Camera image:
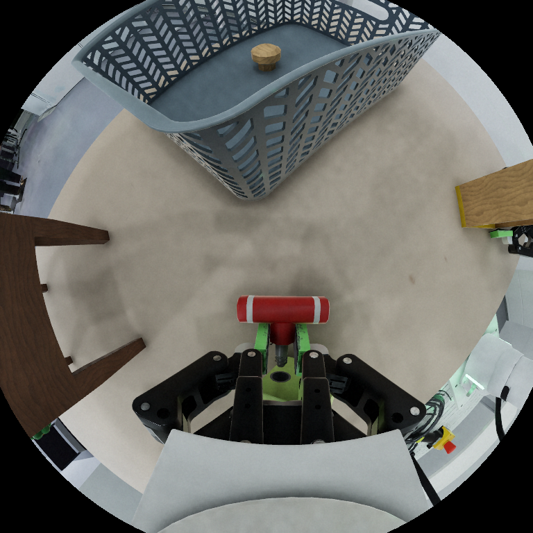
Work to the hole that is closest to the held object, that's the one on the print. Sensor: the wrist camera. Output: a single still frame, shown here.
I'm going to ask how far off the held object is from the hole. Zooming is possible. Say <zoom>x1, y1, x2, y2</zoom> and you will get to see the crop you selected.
<zoom>240, 320, 340, 420</zoom>
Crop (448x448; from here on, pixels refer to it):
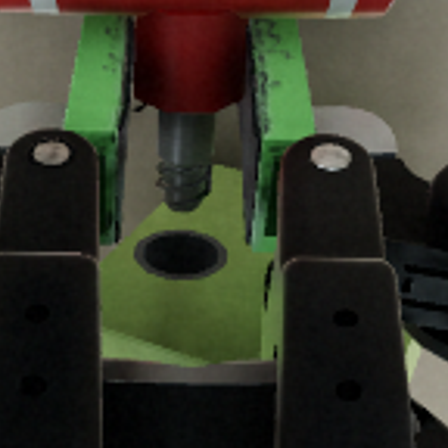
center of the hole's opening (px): [180, 253]
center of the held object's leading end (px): [182, 206]
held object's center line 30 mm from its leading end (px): [189, 52]
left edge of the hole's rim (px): [142, 251]
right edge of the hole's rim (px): [219, 255]
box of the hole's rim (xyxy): [142, 234, 218, 275]
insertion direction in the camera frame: [-0.03, 1.00, 0.05]
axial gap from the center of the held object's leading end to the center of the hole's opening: 9 mm
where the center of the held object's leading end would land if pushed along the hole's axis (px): [180, 248]
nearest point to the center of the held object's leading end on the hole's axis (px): [183, 211]
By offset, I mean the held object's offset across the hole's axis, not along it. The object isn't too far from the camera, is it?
Yes, it is.
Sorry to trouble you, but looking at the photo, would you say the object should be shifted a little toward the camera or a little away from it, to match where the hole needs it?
toward
